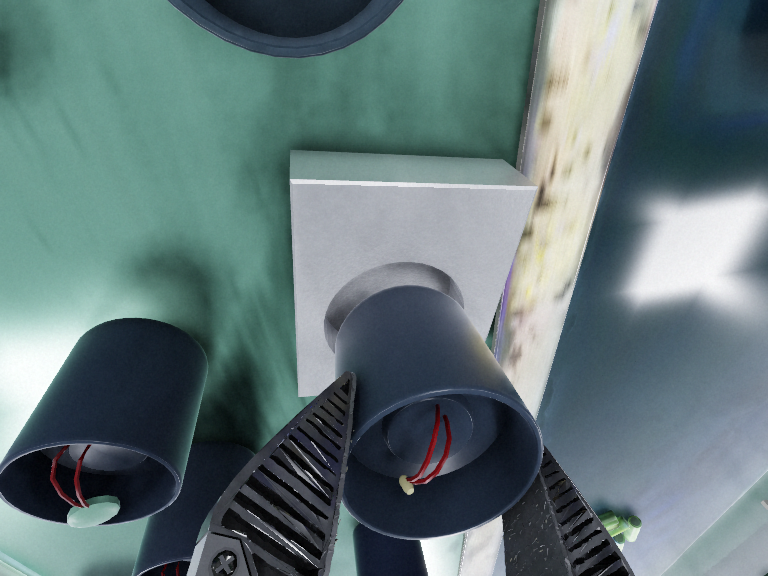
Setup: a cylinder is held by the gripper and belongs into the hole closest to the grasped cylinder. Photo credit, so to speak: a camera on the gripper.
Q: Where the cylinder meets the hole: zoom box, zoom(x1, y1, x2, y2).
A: zoom(220, 136, 660, 576)
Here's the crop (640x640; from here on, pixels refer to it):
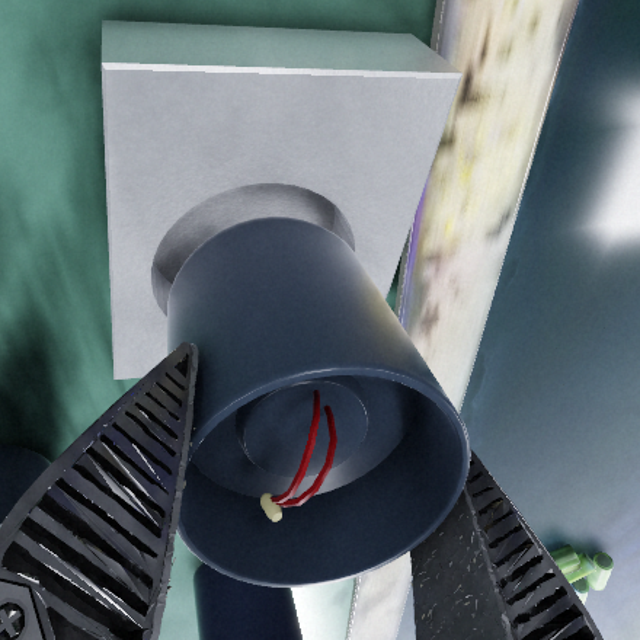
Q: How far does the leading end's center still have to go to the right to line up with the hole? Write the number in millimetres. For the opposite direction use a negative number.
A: -1
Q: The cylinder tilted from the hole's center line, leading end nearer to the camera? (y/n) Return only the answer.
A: No
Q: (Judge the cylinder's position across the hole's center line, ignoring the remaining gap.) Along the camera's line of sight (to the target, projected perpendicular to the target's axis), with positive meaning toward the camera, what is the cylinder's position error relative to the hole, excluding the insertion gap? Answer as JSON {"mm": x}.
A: {"mm": -6}
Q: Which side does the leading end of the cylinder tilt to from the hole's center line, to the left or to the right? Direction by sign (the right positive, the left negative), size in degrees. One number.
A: 1
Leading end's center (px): (268, 304)
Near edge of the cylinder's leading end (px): (241, 219)
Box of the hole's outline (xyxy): [151, 183, 354, 342]
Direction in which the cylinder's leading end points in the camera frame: [-0.12, -0.42, 0.90]
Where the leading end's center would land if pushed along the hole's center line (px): (261, 284)
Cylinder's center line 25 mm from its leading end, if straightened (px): (288, 367)
